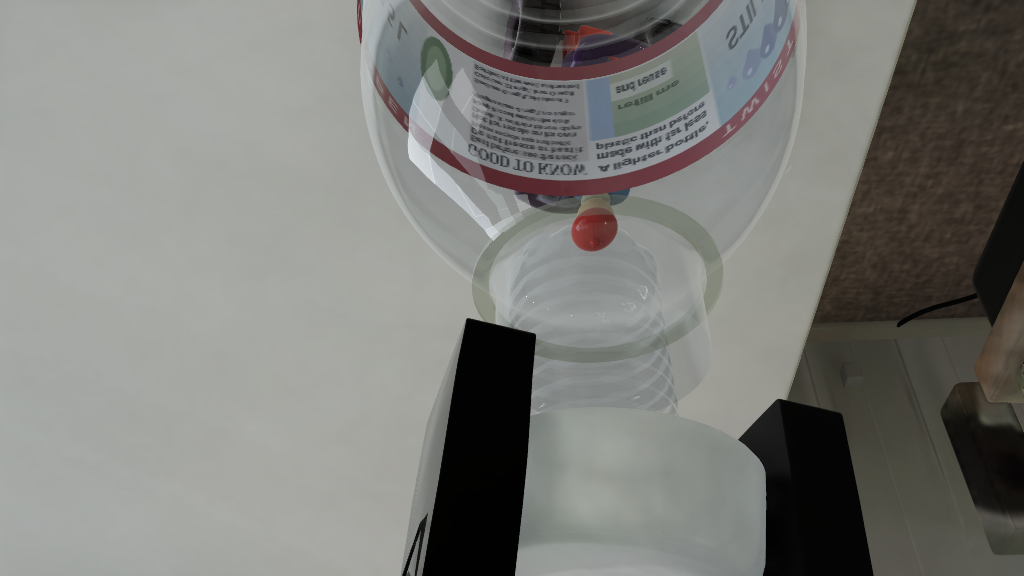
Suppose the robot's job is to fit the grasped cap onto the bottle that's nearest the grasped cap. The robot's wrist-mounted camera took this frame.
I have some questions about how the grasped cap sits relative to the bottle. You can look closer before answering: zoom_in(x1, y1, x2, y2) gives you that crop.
zoom_in(360, 116, 820, 576)
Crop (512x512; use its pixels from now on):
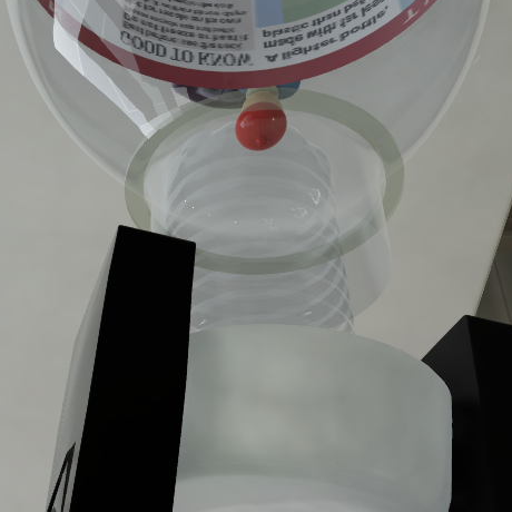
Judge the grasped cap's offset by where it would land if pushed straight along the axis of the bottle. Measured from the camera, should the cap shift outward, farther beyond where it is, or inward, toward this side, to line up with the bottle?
Inward
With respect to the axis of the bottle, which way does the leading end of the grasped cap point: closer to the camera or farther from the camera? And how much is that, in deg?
7° closer
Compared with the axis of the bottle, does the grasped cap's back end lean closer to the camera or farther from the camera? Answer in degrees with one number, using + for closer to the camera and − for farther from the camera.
-7
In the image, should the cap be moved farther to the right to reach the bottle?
No
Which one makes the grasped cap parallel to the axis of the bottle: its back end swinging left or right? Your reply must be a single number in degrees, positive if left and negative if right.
-8
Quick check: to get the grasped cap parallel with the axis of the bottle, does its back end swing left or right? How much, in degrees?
8° right
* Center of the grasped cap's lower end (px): x=292, y=389
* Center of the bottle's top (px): x=270, y=276
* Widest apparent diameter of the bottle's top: 243 px
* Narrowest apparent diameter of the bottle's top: 141 px
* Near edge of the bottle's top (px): x=263, y=198
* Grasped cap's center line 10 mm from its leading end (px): x=285, y=497
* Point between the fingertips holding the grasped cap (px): x=294, y=327
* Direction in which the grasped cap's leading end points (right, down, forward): [0.13, -0.83, 0.54]
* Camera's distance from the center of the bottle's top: 9.1 cm
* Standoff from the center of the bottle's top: 8.0 mm
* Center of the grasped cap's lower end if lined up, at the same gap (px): x=277, y=351
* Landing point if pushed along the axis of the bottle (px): x=285, y=316
